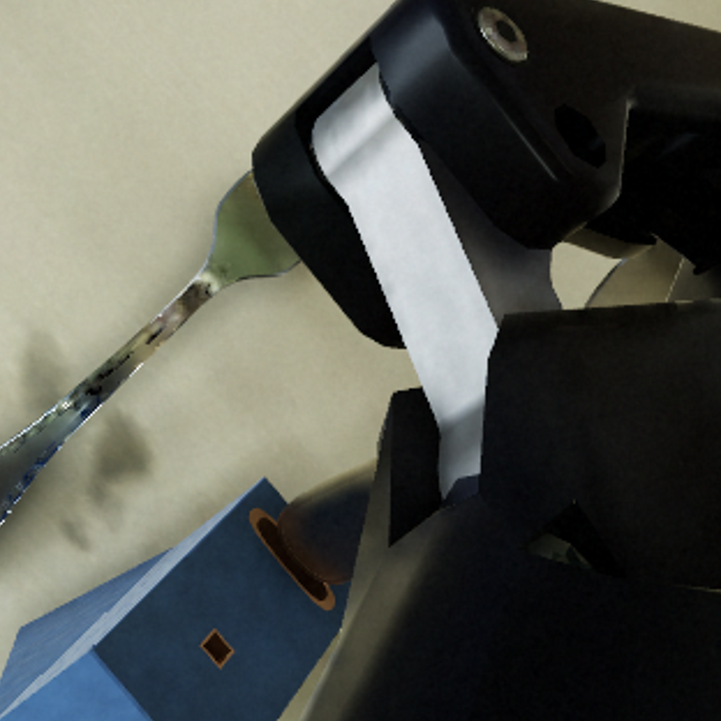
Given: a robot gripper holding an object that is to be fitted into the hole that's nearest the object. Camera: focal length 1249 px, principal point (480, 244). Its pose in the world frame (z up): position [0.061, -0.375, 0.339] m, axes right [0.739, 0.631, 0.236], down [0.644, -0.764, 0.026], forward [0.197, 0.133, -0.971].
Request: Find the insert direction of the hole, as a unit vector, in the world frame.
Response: [-0.08, -0.85, -0.52]

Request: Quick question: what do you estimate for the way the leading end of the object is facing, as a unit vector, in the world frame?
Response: [0.05, -0.61, -0.79]

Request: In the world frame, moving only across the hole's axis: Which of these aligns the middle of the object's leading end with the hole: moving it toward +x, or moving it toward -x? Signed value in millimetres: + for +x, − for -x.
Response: 0

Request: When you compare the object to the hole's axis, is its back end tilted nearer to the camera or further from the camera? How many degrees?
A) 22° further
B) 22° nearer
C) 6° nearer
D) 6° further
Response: B

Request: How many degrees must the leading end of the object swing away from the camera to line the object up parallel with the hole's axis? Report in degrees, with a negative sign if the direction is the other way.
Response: -22

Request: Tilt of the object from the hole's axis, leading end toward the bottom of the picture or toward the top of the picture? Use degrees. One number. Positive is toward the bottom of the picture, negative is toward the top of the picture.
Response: -1

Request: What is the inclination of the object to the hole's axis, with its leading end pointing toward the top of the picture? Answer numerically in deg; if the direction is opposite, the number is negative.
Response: 1

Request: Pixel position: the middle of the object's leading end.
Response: (299, 556)

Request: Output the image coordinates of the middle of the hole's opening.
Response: (292, 558)

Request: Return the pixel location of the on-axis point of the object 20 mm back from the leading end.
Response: (337, 530)

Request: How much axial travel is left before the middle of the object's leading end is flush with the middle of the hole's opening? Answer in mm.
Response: 2 mm

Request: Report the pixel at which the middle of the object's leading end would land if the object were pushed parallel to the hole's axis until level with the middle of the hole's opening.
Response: (292, 561)
